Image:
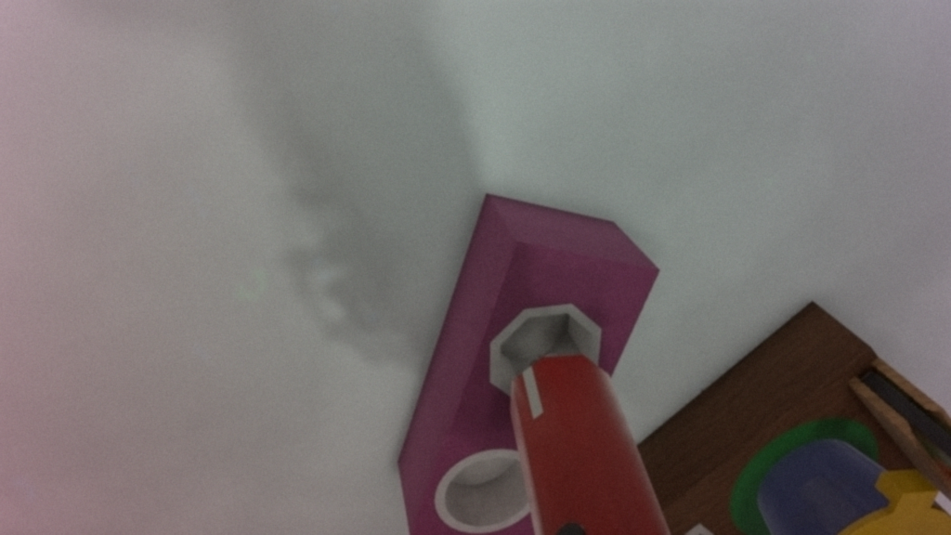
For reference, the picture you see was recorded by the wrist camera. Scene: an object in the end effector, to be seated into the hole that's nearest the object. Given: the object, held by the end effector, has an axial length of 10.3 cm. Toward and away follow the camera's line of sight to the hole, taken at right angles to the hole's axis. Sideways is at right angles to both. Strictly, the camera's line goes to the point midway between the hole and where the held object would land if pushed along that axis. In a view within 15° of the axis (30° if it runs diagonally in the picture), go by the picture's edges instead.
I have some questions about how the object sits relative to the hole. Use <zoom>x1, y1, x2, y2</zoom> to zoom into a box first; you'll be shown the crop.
<zoom>390, 195, 730, 535</zoom>
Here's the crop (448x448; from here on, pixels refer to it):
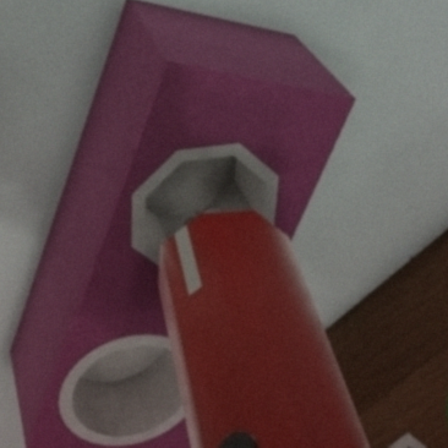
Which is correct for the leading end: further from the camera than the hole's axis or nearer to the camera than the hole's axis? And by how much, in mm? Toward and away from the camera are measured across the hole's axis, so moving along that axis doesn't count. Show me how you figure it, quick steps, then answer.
Leading end at (211, 222), hole at (205, 211)
Gap along the axis ≈ 2.0 mm
Pushed straight in, it lands at (209, 218)
Its miss has a component of 8.4 px further from the camera
Scale that way ≈ 2.8 px/mm
Offset = 8.4 / 2.8 = 3.0 mm
So: 3.0 mm further
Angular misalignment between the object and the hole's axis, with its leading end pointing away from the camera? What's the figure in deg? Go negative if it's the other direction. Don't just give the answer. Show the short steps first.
Leading end at (211, 222)
50 mm back along its center line: (252, 364)
If it were straight, that would be at (277, 346)
The difference has a component of 6.2 px further from the camera
At about 3.01 px/mm, that's 6.2 / 3.01 = 2.1 mm
Its tail end leans asin(2.1 / 50) = 2° that way, so its leading end points nearer to the camera
So: -2
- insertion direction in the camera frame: [-0.21, -0.46, 0.86]
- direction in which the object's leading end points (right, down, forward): [-0.10, -0.55, 0.83]
